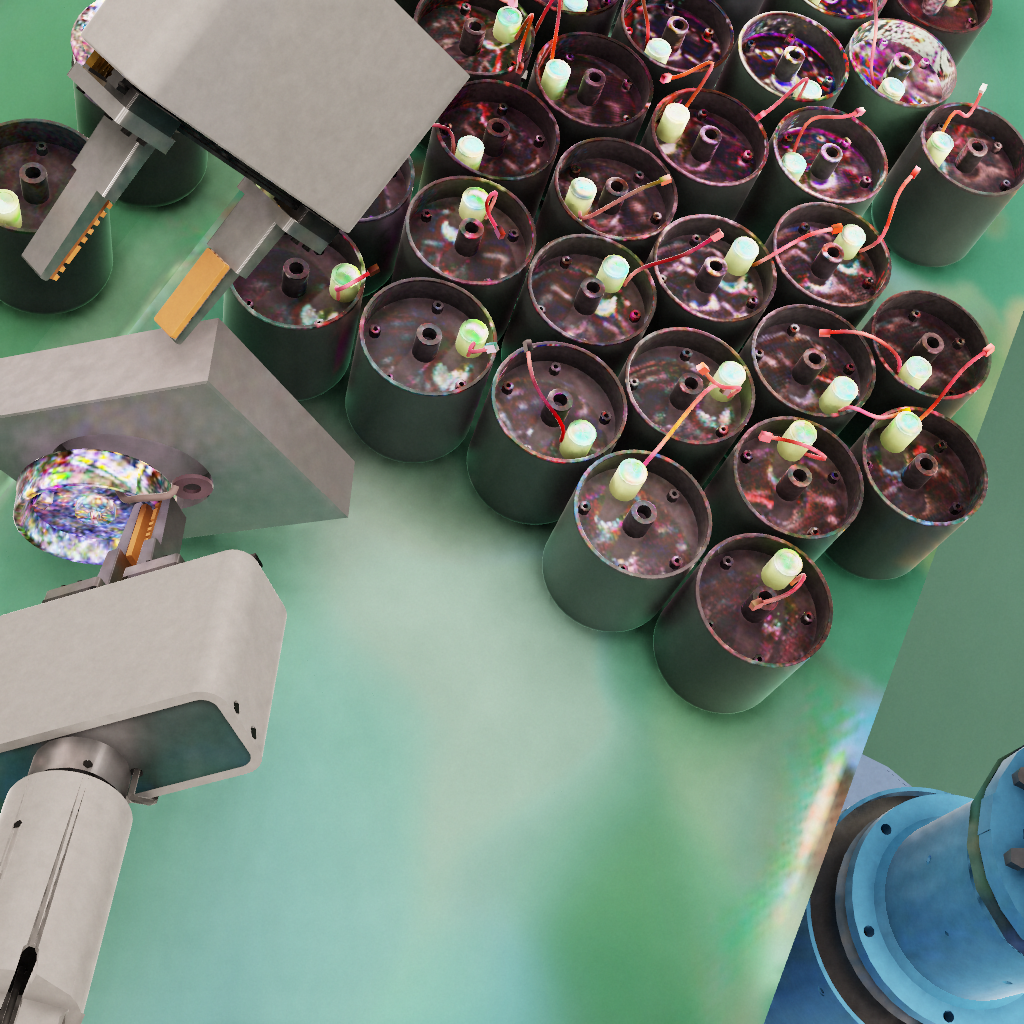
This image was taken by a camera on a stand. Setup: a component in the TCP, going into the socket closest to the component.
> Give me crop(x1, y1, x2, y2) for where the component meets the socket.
crop(0, 260, 400, 660)
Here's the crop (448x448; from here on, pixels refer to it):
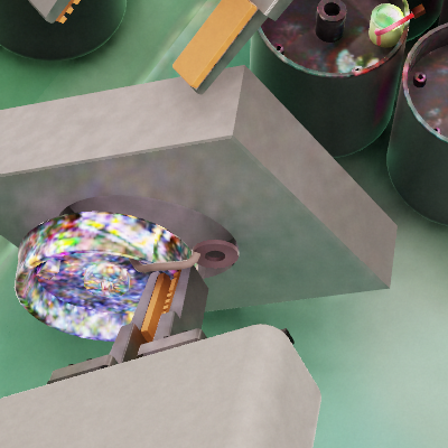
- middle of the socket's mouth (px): (148, 240)
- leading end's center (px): (109, 258)
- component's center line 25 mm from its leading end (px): (103, 307)
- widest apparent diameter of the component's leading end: 176 px
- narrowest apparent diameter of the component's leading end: 93 px
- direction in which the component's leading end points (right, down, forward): [-0.05, -0.83, 0.55]
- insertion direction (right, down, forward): [0.05, -0.89, 0.45]
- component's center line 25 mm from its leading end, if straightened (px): (99, 310)
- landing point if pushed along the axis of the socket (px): (112, 245)
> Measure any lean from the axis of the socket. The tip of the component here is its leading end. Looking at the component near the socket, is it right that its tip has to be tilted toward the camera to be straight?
Yes
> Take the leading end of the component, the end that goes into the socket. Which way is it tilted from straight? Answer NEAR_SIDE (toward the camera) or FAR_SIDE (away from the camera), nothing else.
FAR_SIDE
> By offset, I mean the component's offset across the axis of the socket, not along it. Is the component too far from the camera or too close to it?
Too far from the camera, by 12.0 mm.
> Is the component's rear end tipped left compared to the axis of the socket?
no
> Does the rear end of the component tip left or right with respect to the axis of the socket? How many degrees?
right, 3.4°
